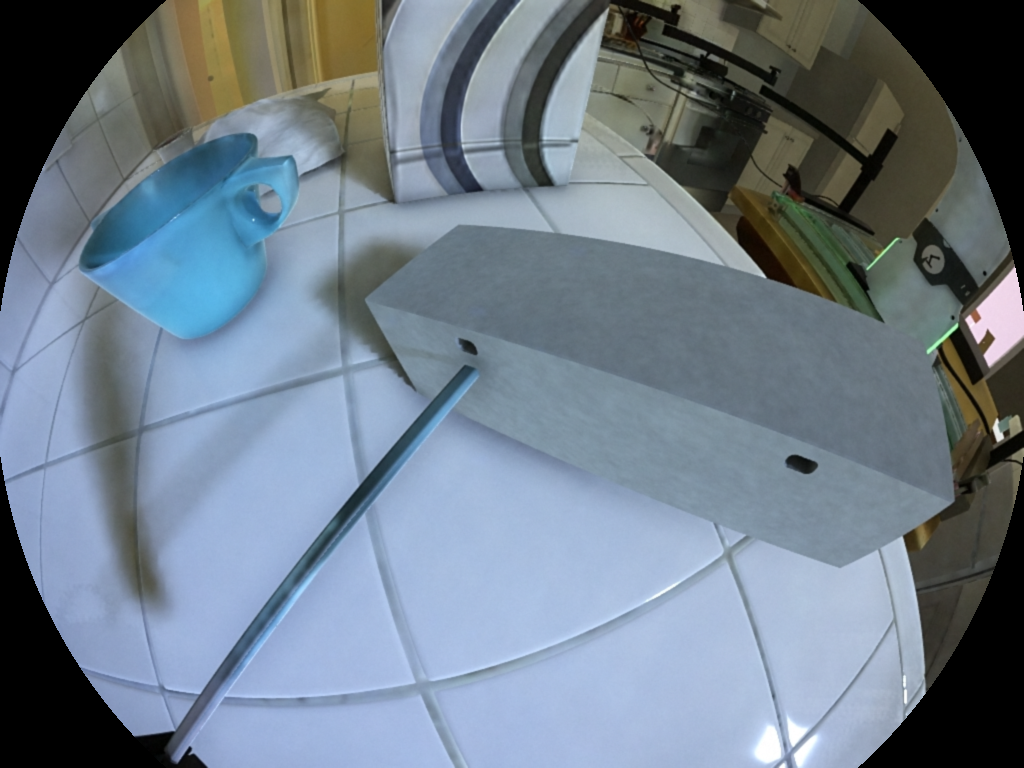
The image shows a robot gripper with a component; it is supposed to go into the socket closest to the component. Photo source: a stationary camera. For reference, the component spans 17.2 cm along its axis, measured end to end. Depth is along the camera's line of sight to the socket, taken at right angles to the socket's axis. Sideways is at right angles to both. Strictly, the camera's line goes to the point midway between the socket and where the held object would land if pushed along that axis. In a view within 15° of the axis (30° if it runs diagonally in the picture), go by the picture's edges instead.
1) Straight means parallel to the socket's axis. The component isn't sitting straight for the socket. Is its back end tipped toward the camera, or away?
Toward

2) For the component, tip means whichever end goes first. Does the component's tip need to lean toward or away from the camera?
It needs to lean toward the camera.

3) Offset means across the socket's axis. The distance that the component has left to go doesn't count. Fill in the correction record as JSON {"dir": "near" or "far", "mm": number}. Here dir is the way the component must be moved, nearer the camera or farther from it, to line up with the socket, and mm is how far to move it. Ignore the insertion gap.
{"dir": "near", "mm": 3}

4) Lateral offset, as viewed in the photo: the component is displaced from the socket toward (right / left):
Right

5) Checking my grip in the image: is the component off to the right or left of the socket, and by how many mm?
Right, 5 mm

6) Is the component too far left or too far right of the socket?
right
